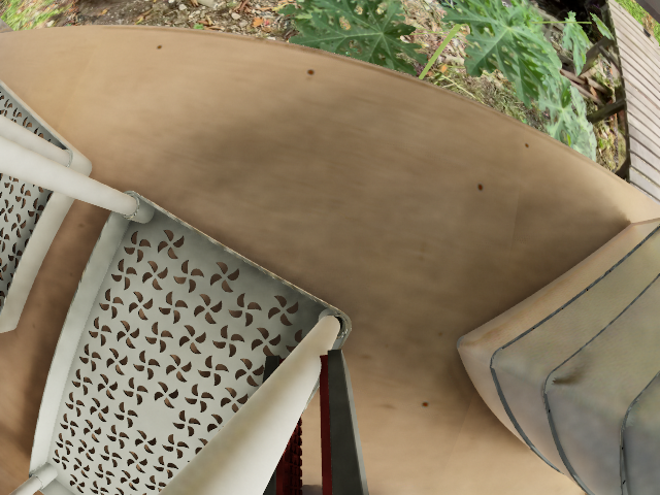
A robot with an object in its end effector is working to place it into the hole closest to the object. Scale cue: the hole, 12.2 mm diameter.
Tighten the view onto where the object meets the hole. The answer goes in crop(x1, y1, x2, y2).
crop(270, 280, 380, 390)
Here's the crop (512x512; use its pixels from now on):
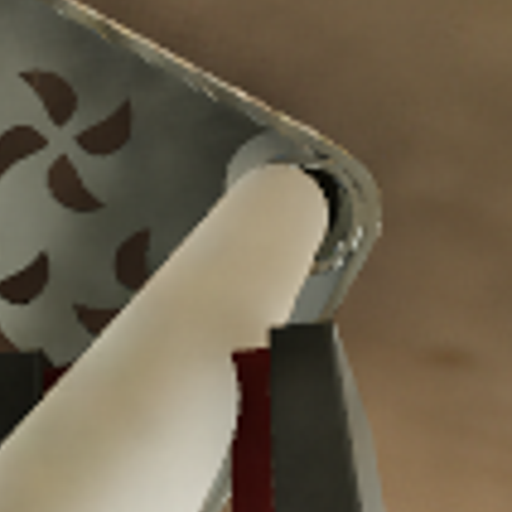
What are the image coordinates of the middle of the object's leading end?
(276, 214)
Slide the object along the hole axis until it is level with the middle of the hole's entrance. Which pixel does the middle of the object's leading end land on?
(270, 201)
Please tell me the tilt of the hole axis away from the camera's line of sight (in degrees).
12°
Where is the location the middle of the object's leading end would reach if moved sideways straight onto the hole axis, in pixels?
(309, 229)
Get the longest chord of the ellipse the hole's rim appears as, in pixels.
100 px
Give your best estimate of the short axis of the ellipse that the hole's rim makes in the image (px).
96 px
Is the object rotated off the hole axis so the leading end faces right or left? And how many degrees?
Right, 12°
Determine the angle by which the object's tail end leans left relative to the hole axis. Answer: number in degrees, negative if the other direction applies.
12
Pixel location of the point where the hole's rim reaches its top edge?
(300, 166)
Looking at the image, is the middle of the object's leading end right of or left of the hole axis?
Left
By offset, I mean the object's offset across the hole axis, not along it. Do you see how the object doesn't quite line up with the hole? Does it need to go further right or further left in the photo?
It needs to go further right.
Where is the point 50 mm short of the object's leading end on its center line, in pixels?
(212, 315)
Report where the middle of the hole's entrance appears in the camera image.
(300, 215)
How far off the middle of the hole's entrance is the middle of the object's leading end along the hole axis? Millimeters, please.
Can't tell exactly when looking along the axis: probably 5 to 26 mm. A side view would help.
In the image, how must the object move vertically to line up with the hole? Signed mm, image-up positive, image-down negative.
-2 mm
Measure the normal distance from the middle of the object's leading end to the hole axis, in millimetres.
4 mm
